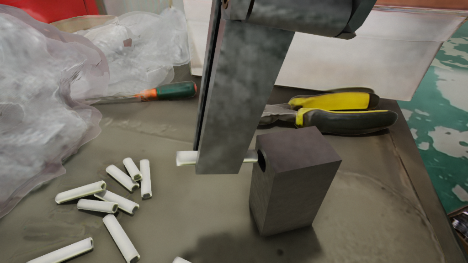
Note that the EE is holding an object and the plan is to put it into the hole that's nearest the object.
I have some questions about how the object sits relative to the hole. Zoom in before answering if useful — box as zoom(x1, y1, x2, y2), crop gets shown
zoom(190, 110, 290, 210)
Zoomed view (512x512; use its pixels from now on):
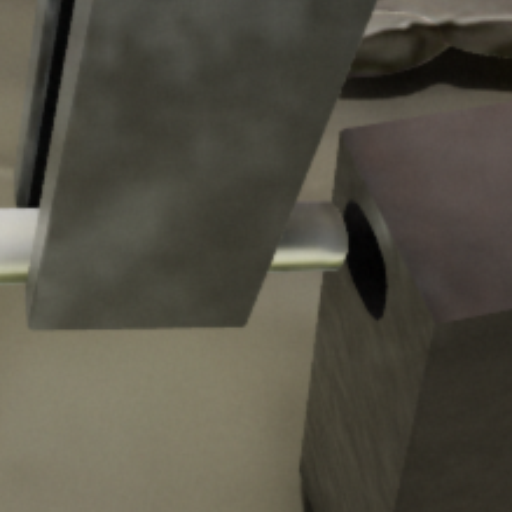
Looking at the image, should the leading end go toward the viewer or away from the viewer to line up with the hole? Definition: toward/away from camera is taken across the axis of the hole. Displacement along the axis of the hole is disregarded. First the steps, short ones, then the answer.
Leading end at [336, 234], hole at [363, 259]
Gap along the axis ≈ 3.4 mm
Pushed straight in, it lands at [366, 229]
Its miss has a component of 8.1 px toward the viewer
Scale that way ≈ 2.79 px/mm
Offset = 8.1 / 2.79 = 2.9 mm
=> away
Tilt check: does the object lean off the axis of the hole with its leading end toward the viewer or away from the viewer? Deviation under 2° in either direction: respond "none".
away
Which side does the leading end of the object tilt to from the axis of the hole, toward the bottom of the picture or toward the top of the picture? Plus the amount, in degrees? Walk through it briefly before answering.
Leading end at [336, 234]
30 mm back along its center line: [56, 244]
If it were straight, that would be at [58, 285]
The difference has a component of 39.5 px toward the top of the picture
At about 9.93 px/mm, that's 39.5 / 9.93 = 4.0 mm
Its rear end leans asin(4.0 / 30) = 8° that way, so its leading end points toward the bottom of the picture
=> down, 8°
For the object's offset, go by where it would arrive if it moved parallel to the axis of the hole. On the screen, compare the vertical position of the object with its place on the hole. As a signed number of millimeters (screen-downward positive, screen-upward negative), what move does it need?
+3.1 mm
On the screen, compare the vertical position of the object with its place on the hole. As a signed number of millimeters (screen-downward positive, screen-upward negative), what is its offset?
-3.1 mm
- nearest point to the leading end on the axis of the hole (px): [334, 264]
